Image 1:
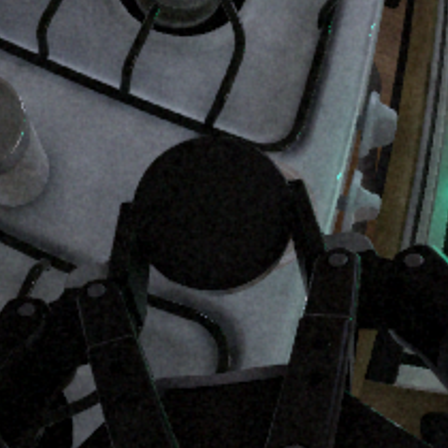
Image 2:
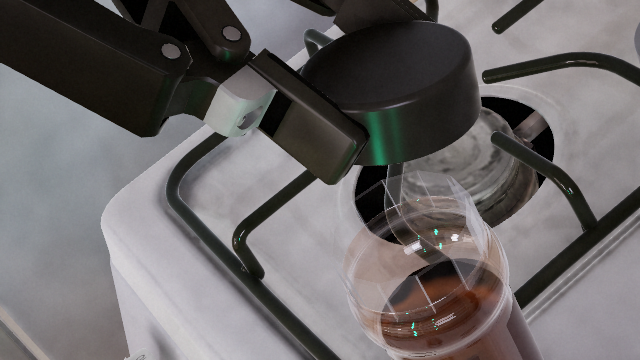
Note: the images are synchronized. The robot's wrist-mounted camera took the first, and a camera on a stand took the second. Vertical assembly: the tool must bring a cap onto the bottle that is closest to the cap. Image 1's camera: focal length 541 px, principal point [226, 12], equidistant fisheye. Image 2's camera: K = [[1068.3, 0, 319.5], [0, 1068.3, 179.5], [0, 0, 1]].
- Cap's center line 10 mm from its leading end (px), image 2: [388, 87]
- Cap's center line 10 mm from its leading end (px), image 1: [213, 215]
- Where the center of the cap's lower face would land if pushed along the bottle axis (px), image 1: [207, 229]
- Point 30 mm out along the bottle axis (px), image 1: [295, 189]
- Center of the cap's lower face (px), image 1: [215, 222]
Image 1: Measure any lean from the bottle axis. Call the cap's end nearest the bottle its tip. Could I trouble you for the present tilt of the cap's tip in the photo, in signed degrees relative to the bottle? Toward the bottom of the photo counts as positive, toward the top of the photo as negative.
+3°
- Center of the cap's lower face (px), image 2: [395, 117]
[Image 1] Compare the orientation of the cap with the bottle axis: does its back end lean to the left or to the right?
Left
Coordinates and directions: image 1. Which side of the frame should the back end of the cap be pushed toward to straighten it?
Right
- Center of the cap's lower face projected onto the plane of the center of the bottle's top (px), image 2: [416, 160]
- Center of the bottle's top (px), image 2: [397, 226]
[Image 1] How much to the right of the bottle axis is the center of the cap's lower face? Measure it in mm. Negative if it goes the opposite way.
-24.4
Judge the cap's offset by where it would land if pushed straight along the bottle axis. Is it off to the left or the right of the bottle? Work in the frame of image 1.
left
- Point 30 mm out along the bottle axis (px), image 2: [357, 151]
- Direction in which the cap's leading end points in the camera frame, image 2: [0.22, 0.81, 0.54]
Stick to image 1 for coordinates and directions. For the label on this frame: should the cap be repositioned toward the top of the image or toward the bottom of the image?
Top
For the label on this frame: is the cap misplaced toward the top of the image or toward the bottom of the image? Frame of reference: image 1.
Bottom
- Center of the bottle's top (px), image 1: [272, 206]
